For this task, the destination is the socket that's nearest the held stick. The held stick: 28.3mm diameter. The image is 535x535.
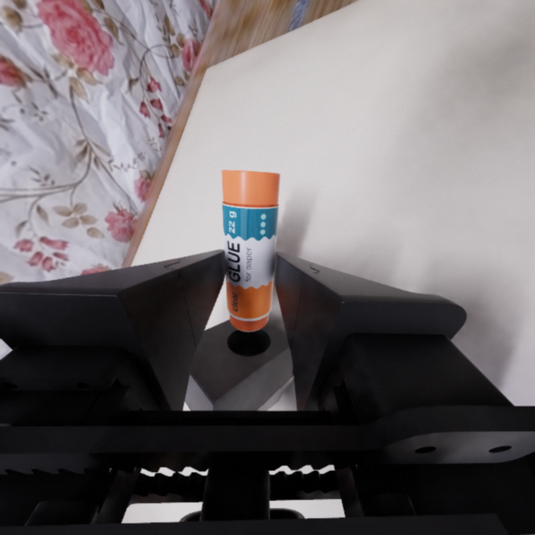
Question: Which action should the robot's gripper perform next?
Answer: Tilt the held stick's rear end 8 deg further from the camera, pivoting on its leading end. Move the held stick 2.0 mm nearer to the camera. Then guide it straight in.
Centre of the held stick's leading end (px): (249, 320)
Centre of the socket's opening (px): (249, 340)
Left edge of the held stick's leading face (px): (231, 320)
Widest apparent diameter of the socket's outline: 43 px
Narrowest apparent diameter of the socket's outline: 28 px
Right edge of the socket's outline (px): (270, 339)
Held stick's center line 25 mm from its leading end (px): (249, 288)
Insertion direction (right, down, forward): [-0.05, 0.96, 0.29]
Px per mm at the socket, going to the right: 1.5
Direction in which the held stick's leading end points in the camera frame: [-0.05, 0.90, 0.43]
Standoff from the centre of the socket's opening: 14.4 mm
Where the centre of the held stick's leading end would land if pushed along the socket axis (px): (248, 338)
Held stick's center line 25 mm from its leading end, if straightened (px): (250, 285)
